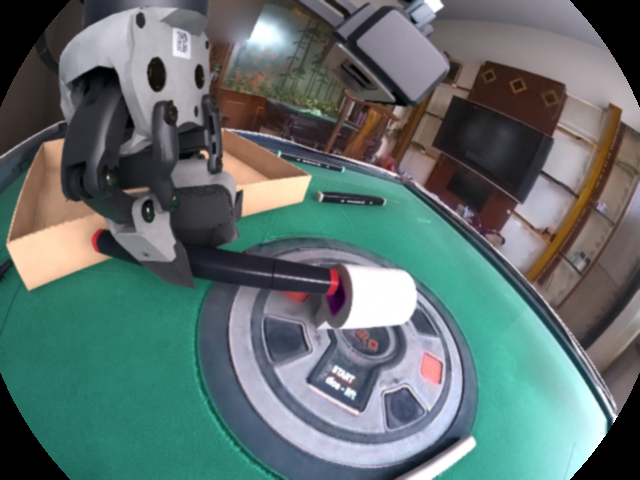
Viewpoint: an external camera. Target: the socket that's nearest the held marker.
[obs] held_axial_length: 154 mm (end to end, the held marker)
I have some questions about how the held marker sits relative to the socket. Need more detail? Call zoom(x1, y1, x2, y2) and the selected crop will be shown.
zoom(230, 230, 360, 360)
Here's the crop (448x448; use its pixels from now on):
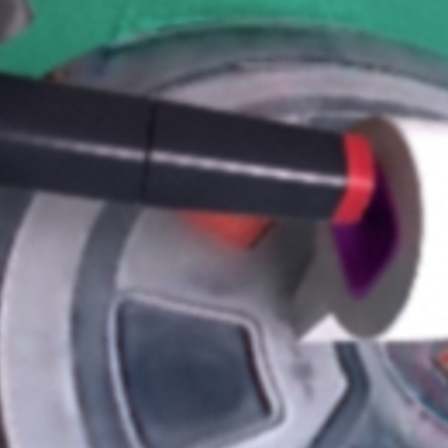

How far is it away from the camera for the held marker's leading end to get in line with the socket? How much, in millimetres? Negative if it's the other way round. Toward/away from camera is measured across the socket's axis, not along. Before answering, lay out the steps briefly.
Leading end at (364, 180), socket at (362, 227)
Gap along the axis ≈ 1.2 mm
Pushed straight in, it lands at (370, 181)
Its miss has a component of 4.7 px closer to the camera
Scale that way ≈ 2.79 px/mm
Offset = 4.7 / 2.79 = 1.7 mm
So: 1.7

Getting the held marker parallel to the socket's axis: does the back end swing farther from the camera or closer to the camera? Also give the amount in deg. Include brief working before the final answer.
If it were straight, the held marker would be seen about 62° from end-on
It's seen about 72° from end-on
Its back end leans 72 - 62 = 10° farther from the camera, so its leading end points closer to the camera
So: 10° closer

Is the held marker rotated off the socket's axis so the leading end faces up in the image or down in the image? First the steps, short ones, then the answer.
Leading end at (364, 180)
50 mm back along its center line: (65, 139)
If it were straight, that would be at (65, 154)
The difference has a component of 17.2 px up in the image
At about 6.46 px/mm, that's 17.2 / 6.46 = 2.7 mm
Its back end leans asin(2.7 / 50) = 3° that way, so its leading end points down in the image
So: Down

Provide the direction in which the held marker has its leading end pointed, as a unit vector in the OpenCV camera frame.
[0.96, 0.16, 0.22]
